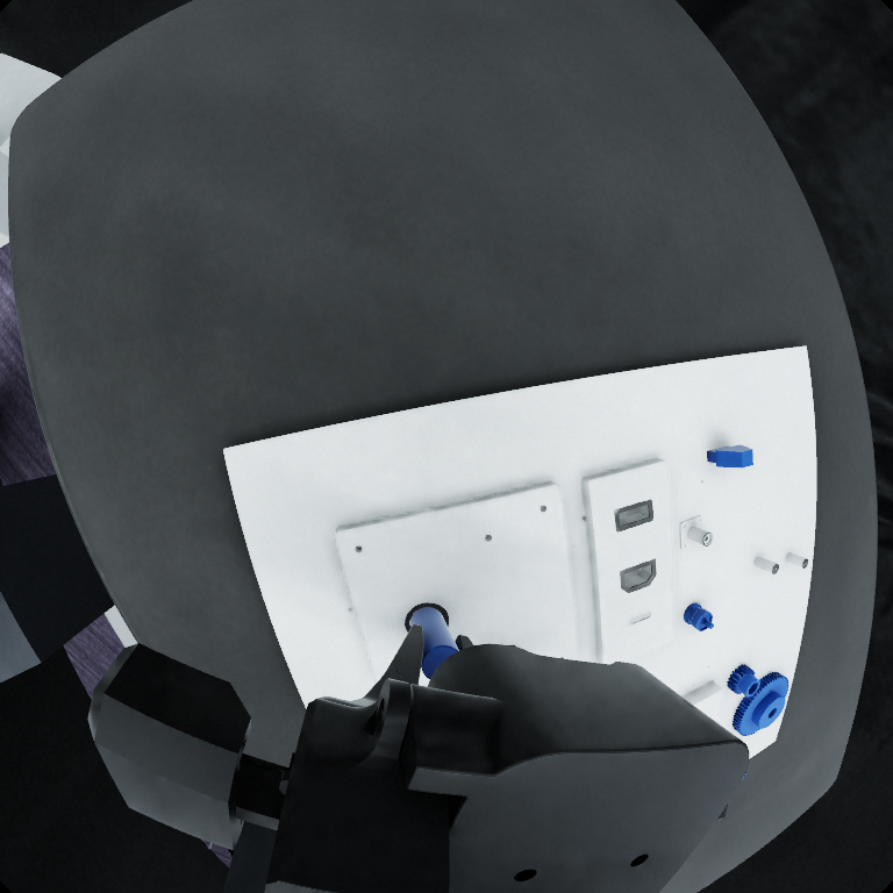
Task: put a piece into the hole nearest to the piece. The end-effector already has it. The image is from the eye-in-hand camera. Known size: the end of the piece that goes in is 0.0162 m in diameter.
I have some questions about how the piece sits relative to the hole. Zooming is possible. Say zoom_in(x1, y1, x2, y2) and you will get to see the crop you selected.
zoom_in(350, 570, 490, 710)
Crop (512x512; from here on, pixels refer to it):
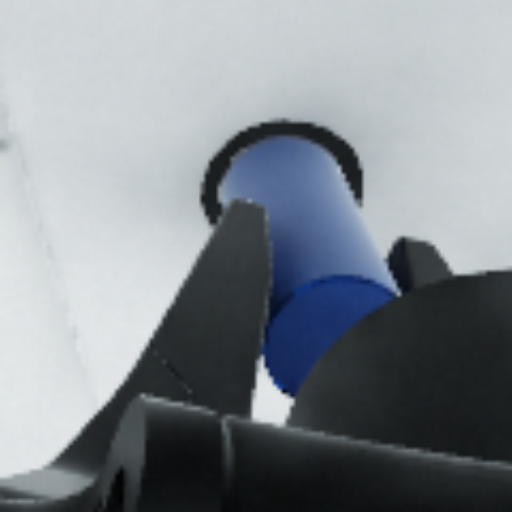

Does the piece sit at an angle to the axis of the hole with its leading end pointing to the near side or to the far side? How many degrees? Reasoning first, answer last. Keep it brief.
If it were straight, the piece would be seen about 28° from end-on
It's seen about 21° from end-on
Its tail end leans 28 - 21 = 7° to the near side, so its leading end points to the far side
Answer: far side, 7°

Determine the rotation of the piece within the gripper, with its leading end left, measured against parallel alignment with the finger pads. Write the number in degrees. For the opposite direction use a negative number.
0

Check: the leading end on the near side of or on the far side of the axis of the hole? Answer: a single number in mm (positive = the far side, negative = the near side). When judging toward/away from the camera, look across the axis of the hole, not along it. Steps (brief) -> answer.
Leading end at (282, 190), hole at (282, 191)
Gap along the axis ≈ 4.0 mm
Pushed straight in, it lands at (279, 177)
Its miss has a component of 14.5 px to the near side
Scale that way ≈ 6.34 px/mm
Offset = 14.5 / 6.34 = 2.3 mm
Answer: -2.3

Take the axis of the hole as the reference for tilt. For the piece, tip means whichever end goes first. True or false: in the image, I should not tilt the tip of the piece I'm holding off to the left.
True

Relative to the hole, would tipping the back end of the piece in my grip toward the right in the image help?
No

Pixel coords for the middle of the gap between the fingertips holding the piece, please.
(304, 247)

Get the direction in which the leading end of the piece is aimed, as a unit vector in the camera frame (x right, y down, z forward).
[-0.16, 0.07, 0.98]
